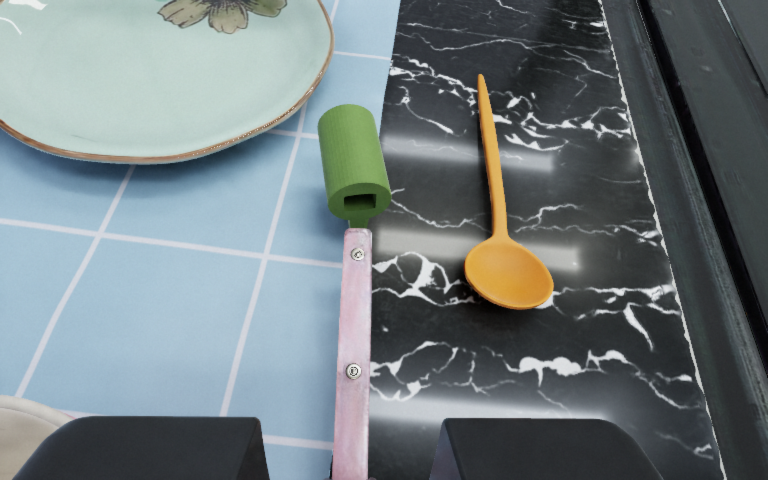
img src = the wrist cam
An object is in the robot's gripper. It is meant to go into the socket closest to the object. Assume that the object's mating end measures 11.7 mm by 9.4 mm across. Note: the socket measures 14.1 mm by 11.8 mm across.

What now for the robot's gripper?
Tilt the object's back end 10° right and 2° toward the camera, pivoting on its leading end. Shift the object 3 mm right. Then guide it straight in.
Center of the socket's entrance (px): x=360, y=202
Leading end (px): x=358, y=232
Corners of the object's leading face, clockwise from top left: x=345, y=226, x=371, y=227, x=370, y=237, x=345, y=236
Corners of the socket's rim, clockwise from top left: x=343, y=196, x=376, y=192, x=375, y=208, x=343, y=211
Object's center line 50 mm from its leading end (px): x=354, y=352
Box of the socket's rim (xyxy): [343, 192, 376, 211]
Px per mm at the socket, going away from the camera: 1.3
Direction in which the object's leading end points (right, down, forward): [0.00, -0.88, 0.47]
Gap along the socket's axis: 15 mm
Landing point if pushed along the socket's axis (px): x=353, y=203
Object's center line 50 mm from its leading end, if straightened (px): x=378, y=348
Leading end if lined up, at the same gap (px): x=365, y=231
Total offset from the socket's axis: 3 mm
